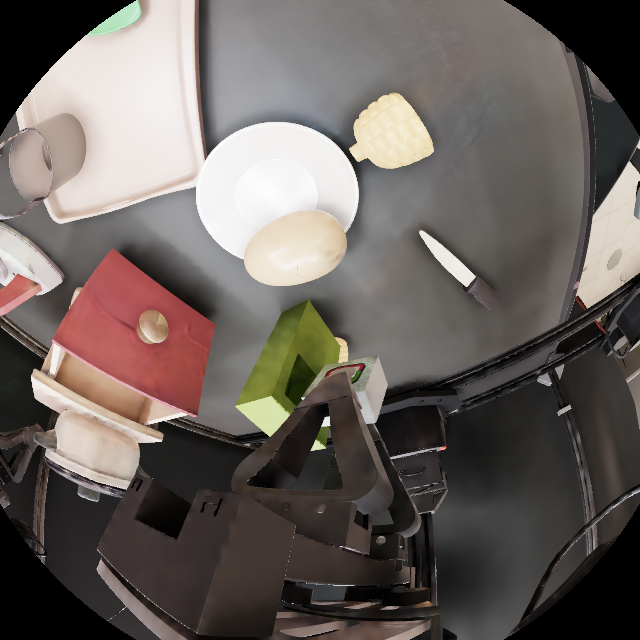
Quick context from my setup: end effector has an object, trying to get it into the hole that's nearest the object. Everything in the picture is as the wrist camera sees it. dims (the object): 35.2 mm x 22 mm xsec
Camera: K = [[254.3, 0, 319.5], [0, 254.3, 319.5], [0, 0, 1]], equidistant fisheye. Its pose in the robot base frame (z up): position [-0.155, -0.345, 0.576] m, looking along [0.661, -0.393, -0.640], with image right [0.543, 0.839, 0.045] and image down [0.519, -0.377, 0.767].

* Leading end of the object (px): [320, 394]
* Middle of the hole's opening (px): [302, 383]
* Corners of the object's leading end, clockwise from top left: [324, 365], [335, 391], [314, 426], [300, 397]
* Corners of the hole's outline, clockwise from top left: [297, 352], [316, 375], [307, 417], [283, 393]
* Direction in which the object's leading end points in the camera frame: [-0.85, 0.23, 0.48]
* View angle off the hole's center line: 58°
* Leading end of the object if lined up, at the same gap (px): [318, 378]
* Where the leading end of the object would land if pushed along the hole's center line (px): [302, 399]
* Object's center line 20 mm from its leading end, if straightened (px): [349, 385]

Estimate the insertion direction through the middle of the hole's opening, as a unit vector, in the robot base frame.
[0.00, -1.00, 0.00]

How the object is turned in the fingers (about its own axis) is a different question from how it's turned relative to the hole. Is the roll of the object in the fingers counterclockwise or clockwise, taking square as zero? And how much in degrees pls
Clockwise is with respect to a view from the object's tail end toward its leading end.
Clockwise, 14°

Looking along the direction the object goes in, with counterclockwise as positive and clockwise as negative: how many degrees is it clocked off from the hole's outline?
-15°

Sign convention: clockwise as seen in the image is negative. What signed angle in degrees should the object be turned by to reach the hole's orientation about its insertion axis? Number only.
15

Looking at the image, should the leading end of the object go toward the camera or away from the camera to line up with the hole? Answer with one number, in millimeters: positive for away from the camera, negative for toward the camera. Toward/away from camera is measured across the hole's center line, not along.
4.5

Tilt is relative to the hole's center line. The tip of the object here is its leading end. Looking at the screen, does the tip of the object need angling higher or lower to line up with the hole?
Lower

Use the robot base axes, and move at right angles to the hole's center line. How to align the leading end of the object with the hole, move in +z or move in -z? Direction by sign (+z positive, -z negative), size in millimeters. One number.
-10.6

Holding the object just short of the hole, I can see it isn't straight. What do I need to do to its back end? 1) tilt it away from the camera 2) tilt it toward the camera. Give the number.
1

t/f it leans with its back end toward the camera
true
